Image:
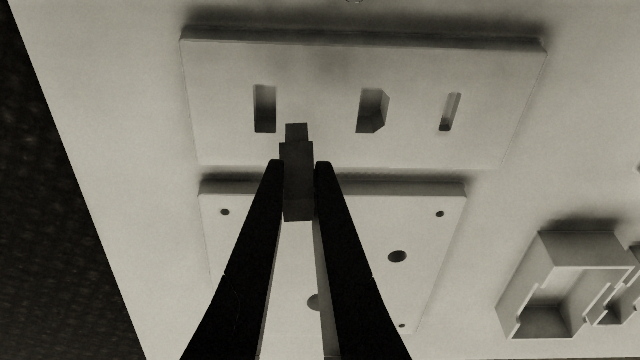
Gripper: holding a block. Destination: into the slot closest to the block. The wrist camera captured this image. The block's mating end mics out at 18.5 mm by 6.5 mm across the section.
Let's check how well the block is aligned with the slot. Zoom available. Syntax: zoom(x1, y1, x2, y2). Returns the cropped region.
zoom(200, 60, 380, 240)
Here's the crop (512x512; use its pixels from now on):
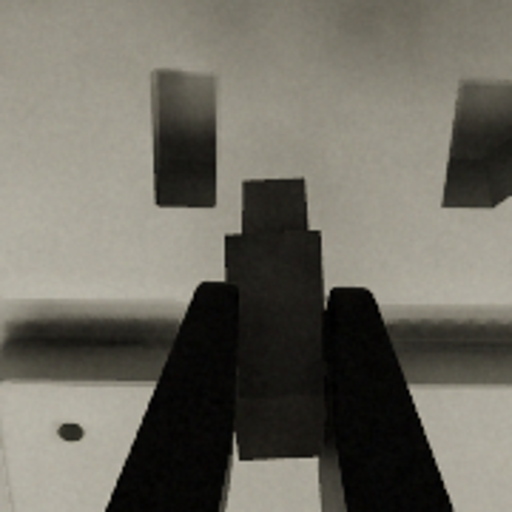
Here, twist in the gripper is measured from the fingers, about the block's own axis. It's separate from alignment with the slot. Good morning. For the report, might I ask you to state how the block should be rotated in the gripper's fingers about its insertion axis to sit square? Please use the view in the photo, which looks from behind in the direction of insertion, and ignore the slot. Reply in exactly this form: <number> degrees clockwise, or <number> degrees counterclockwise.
7 degrees clockwise
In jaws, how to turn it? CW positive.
+7°
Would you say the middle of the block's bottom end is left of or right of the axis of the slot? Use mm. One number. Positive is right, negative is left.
11.1
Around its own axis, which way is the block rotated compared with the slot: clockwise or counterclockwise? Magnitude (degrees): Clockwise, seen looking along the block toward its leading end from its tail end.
counterclockwise, 6°
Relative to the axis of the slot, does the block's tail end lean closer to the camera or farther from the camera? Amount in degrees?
farther, 6°
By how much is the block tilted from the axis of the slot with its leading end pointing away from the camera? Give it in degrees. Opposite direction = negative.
-6
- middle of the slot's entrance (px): (184, 141)
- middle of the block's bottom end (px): (280, 243)
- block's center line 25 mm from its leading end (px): (280, 422)
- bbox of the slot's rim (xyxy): [150, 69, 216, 208]
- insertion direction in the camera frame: [-0.05, -0.68, 0.74]
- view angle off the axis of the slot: 34°
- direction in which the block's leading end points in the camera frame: [-0.03, -0.74, 0.67]
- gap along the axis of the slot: 19.6 mm
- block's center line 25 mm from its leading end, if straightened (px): (283, 405)
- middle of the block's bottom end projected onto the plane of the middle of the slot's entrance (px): (277, 141)
